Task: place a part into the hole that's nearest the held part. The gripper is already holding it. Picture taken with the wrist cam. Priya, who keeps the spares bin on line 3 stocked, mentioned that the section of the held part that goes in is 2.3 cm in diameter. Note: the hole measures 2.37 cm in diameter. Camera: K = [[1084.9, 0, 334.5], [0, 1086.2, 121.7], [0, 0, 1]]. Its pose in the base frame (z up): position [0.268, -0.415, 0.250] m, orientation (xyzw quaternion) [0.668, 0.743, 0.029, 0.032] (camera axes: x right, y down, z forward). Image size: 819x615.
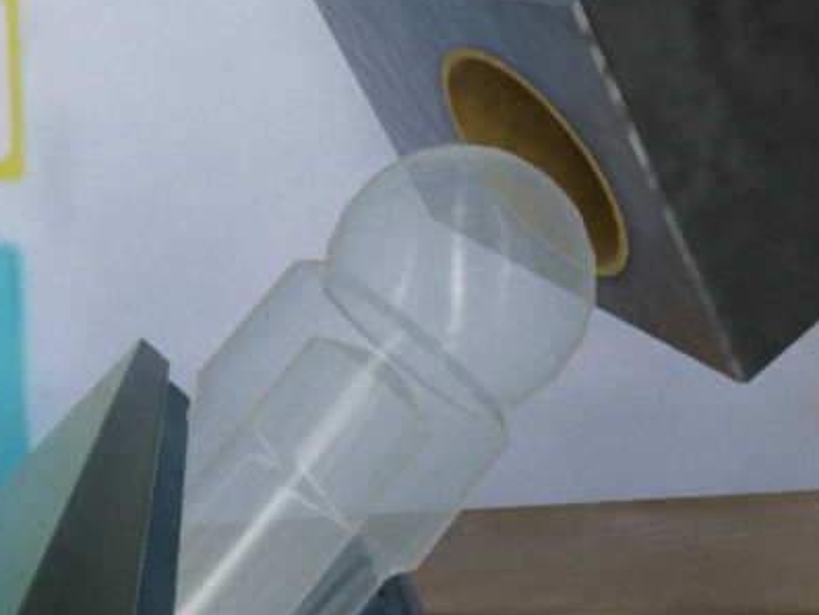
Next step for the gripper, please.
Tilt the part's rear end 13° up in the image, pivoting on its leading end. Move the part 0.18 cm up in the image and 0.53 cm away from the camera. Then slide it straight in.

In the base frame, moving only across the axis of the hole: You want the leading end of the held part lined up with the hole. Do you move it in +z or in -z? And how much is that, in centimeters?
0.53 cm -z

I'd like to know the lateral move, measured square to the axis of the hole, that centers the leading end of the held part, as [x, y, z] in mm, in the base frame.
[0.6, -1.6, -5.3]

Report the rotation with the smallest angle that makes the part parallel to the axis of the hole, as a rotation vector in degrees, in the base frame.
[4, -2, -12]

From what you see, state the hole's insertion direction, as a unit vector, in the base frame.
[-0.61, 0.74, -0.29]
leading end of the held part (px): x=538, y=180
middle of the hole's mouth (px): x=528, y=163
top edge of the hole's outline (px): x=452, y=64
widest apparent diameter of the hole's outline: 254 px
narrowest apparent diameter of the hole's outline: 90 px
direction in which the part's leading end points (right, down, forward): [0.65, -0.72, 0.25]
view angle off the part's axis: 71°
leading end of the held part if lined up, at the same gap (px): x=510, y=176
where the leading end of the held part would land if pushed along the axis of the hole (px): x=557, y=166
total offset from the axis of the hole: 0.56 cm
